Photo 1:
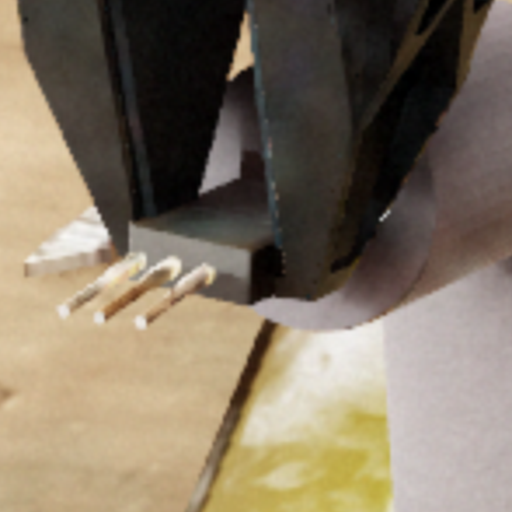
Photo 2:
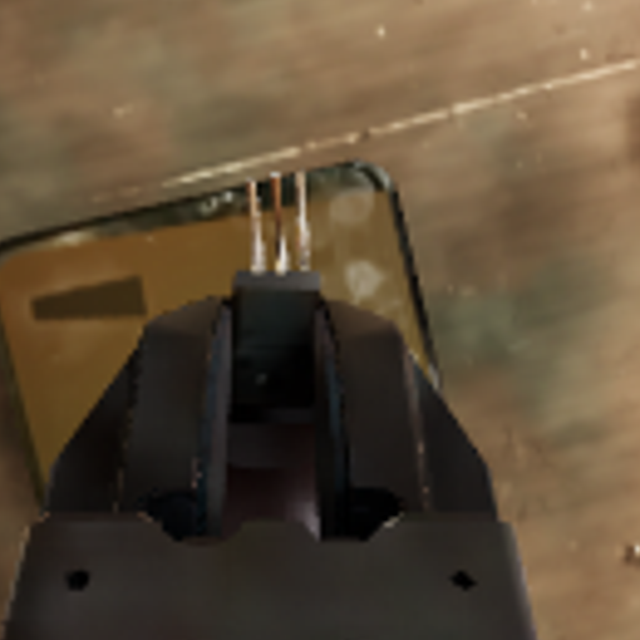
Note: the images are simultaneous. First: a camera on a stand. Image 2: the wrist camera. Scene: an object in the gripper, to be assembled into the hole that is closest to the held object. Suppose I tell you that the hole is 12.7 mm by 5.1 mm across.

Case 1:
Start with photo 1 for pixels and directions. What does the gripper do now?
Tilt the object's back end 3 degrees to the near side, pivoting on its leading end. Shift the object 1.4 mm toward the top of the picture and 0.7 mm to the near side. Then push it straight in.
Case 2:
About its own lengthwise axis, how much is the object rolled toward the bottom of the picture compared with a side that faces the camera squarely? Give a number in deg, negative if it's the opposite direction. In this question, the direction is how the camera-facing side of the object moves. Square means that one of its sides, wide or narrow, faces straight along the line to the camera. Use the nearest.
34
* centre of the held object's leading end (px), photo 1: [301, 216]
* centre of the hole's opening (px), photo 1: [308, 194]
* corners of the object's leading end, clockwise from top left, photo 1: [239, 176], [367, 204], [364, 257], [236, 228]
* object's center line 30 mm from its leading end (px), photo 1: [108, 309]
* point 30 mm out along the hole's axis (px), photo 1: [127, 266]
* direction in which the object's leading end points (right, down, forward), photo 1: [0.35, -0.22, 0.91]
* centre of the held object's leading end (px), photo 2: [267, 396]
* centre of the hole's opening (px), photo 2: [268, 411]
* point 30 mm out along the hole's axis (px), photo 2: [269, 205]
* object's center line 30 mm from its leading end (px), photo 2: [275, 185]
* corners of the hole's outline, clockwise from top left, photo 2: [219, 399], [317, 399], [318, 424], [217, 424]
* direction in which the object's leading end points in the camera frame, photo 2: [-0.05, 0.93, 0.35]
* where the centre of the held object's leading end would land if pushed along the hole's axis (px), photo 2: [267, 404]
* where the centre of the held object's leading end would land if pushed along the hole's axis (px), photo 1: [308, 214]
